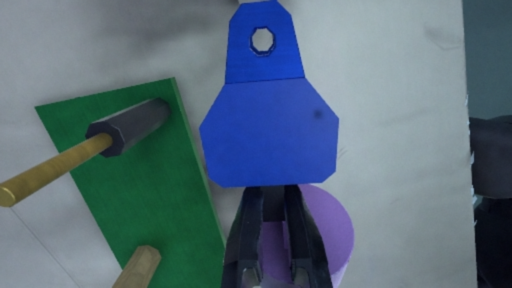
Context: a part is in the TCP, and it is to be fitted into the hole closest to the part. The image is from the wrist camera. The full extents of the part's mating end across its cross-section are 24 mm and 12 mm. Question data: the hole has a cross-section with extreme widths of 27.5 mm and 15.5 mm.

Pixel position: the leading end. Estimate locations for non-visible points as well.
(273, 206)
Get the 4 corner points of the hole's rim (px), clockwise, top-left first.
(281, 204), (306, 203), (314, 247), (284, 248)
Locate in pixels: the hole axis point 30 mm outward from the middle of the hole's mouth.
(297, 191)
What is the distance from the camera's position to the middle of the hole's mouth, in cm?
14.4 cm
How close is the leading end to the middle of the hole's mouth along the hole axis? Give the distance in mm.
7 mm
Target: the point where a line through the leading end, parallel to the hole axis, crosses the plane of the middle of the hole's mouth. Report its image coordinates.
(274, 213)
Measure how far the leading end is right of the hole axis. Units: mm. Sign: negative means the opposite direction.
-13
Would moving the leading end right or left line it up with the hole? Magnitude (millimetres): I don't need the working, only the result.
right, 13 mm
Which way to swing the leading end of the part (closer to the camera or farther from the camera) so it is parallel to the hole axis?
farther
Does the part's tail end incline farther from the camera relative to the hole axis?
yes
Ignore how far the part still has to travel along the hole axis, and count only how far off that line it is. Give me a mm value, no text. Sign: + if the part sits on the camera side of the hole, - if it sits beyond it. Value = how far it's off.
-7
